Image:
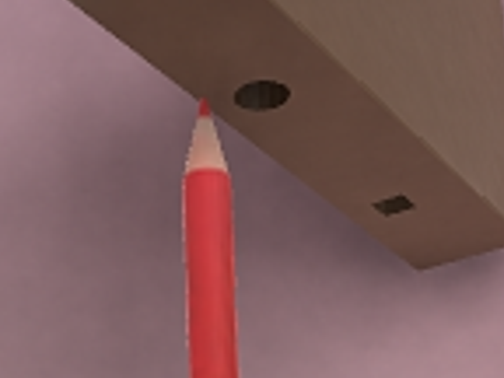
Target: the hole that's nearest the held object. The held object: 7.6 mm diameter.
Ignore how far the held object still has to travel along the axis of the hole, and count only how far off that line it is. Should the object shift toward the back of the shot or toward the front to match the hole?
Toward the back
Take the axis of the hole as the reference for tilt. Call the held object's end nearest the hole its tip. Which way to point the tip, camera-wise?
Away from the camera.
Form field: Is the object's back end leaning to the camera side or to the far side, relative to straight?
The back end leans 4° to the far side.
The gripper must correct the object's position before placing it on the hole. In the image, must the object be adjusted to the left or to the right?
To the right
